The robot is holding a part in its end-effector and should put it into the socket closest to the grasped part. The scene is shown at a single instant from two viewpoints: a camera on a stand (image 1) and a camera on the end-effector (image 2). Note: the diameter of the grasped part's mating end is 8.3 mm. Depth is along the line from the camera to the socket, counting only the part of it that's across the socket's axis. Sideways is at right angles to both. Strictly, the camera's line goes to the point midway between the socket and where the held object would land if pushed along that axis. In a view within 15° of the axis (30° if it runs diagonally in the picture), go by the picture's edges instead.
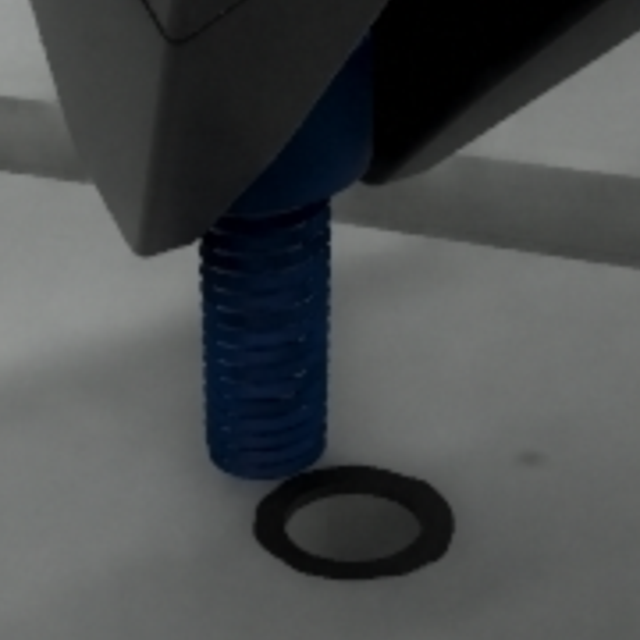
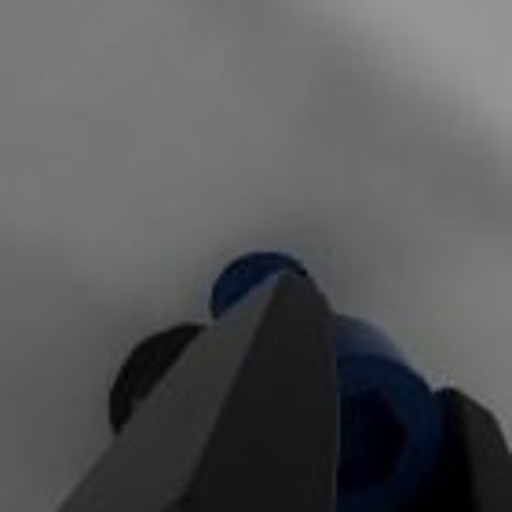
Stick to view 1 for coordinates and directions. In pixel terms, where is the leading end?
(265, 447)
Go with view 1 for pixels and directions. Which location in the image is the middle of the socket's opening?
(352, 521)
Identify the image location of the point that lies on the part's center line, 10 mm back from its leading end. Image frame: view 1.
(263, 317)
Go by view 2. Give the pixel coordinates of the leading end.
(261, 297)
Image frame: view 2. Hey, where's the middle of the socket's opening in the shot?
(188, 400)
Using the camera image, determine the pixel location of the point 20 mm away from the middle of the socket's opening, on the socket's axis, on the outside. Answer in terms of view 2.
(242, 508)
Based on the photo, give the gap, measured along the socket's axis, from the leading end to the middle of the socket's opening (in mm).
0.5
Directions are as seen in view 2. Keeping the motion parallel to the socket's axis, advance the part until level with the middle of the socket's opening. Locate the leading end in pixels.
(259, 295)
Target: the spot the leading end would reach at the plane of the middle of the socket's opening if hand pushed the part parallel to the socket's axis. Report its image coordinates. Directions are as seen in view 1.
(265, 452)
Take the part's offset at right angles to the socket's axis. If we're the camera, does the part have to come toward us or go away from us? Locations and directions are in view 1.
toward us
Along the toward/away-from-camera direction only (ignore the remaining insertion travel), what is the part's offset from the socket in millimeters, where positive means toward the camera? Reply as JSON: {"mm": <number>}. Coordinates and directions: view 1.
{"mm": -8.3}
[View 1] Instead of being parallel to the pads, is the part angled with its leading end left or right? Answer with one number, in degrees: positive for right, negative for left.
0
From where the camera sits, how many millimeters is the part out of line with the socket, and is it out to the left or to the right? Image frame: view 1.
5.8 mm, to the left
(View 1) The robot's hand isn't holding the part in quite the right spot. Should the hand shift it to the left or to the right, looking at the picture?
It should shift it to the right.
